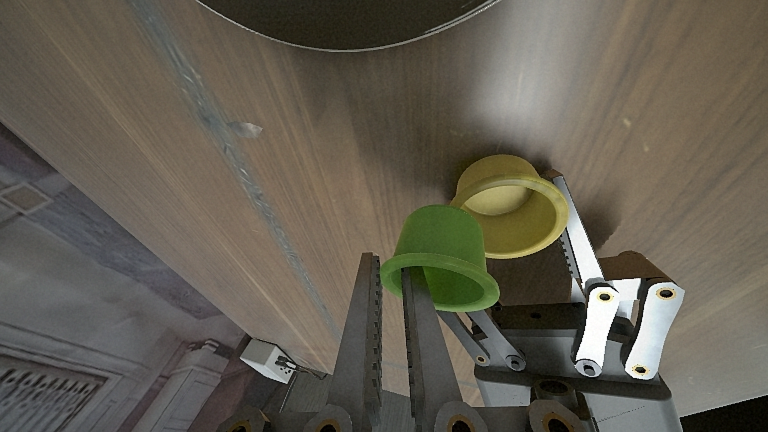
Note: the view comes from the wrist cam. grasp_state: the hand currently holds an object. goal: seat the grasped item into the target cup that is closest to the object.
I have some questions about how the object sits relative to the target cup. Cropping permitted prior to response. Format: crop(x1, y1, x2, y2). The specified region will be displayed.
crop(270, 60, 620, 410)
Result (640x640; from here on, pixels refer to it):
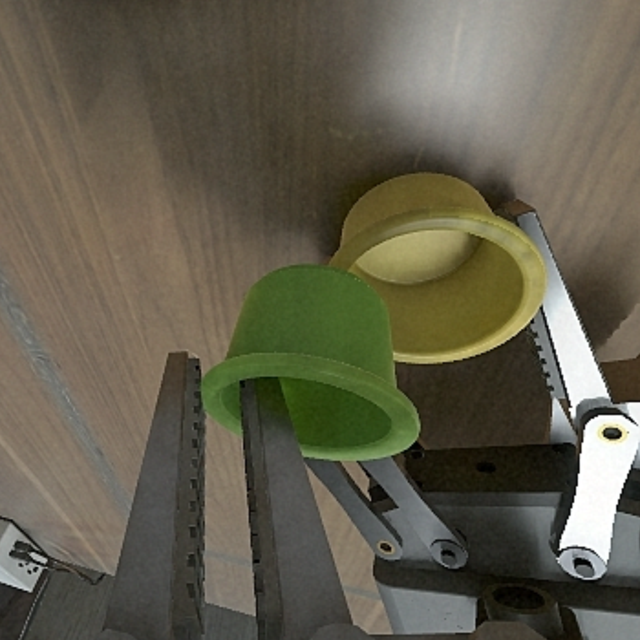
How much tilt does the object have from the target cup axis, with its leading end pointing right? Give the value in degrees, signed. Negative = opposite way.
3
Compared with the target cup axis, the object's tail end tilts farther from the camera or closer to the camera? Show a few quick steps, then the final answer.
If it were straight, the object would be seen about 43° from end-on
It's seen about 53° from end-on
Its tail end leans 53 - 43 = 10° farther from the camera, so its leading end points closer to the camera
Final answer: Farther
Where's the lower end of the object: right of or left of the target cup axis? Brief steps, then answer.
Leading end at (313, 306), target cup at (425, 300)
Gap along the axis ≈ 4.6 mm
Pushed straight in, it lands at (314, 295)
Its miss has a component of 110.0 px left
Scale that way ≈ 3.76 px/mm
Offset = 110.0 / 3.76 = 29.3 mm
Final answer: Left
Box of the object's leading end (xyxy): [251, 263, 382, 341]
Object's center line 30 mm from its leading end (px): (302, 404)
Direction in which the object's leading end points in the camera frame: [0.24, -0.76, 0.60]
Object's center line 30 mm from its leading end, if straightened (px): (305, 393)
